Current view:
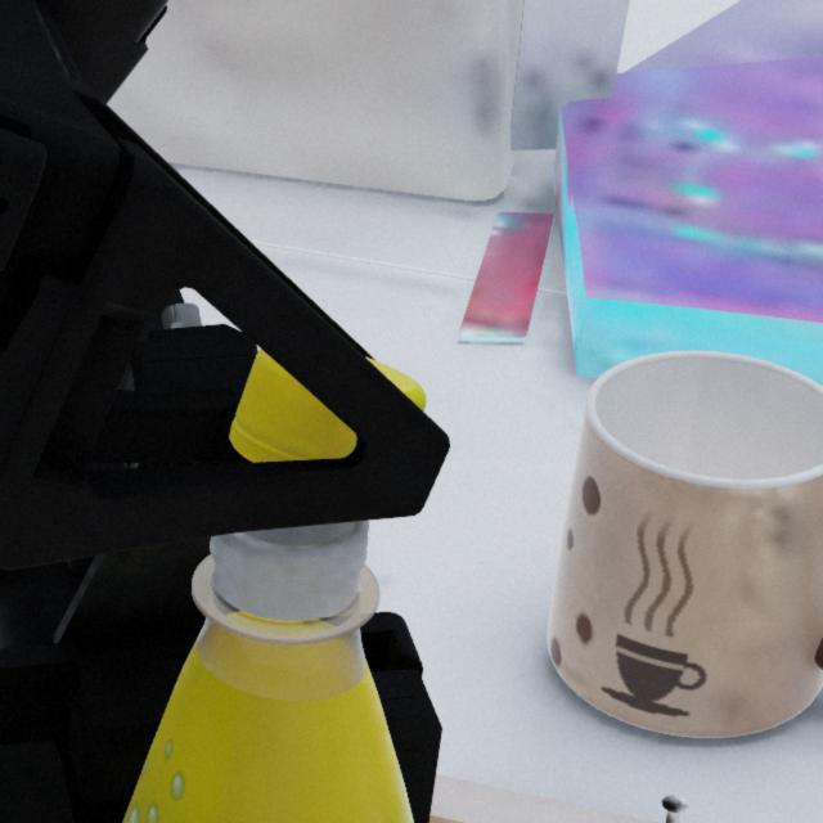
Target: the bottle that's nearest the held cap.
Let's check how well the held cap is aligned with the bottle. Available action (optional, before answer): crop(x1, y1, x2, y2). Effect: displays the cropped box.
crop(110, 310, 480, 680)
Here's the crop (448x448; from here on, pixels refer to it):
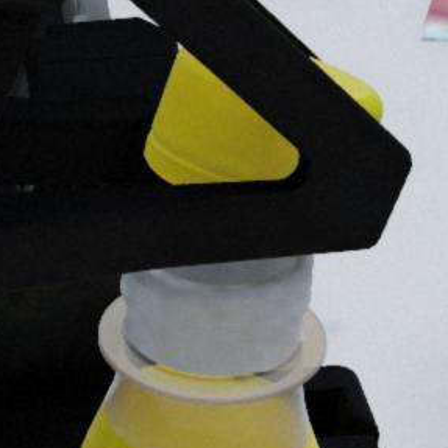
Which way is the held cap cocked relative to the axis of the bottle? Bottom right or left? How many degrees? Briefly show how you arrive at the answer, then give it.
Bottom at (249, 187)
10 mm back along its center line: (269, 121)
If it were straight, that would be at (253, 125)
The difference has a component of 15.4 px right
At about 7.2 px/mm, that's 15.4 / 7.2 = 2.1 mm
Its upper end leans asin(2.1 / 10) = 12° that way, so its bottom points left
Final answer: left, 12°
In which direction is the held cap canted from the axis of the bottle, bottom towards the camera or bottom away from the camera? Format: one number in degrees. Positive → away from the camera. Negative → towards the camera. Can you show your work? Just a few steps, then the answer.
If it were straight, the held cap would be seen about 59° from end-on
It's seen about 76° from end-on
Its upper end leans 76 - 59 = 17° away from the camera, so its bottom points towards the camera
Final answer: -17
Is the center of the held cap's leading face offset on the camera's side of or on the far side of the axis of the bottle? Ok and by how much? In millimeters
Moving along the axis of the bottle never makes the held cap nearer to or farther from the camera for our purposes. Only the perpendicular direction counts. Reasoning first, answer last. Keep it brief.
Bottom at (249, 187), bottle at (219, 241)
Gap along the axis ≈ 6.5 mm
Pushed straight on, it lands at (246, 227)
Its miss has a component of 16.2 px away from the camera
Scale that way ≈ 3.69 px/mm
Offset = 16.2 / 3.69 = 4.4 mm
Final answer: far side, 4.4 mm
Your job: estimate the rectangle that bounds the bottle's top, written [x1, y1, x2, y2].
[128, 195, 309, 289]
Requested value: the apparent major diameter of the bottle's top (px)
181 px
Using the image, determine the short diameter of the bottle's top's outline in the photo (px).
93 px
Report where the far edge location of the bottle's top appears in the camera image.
(222, 195)
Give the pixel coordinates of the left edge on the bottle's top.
(128, 235)
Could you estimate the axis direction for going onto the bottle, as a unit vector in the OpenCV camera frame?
[-0.07, 0.87, 0.49]
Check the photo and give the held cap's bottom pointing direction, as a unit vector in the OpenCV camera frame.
[-0.28, 0.93, 0.21]
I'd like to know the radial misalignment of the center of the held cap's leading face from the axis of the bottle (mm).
5.7 mm
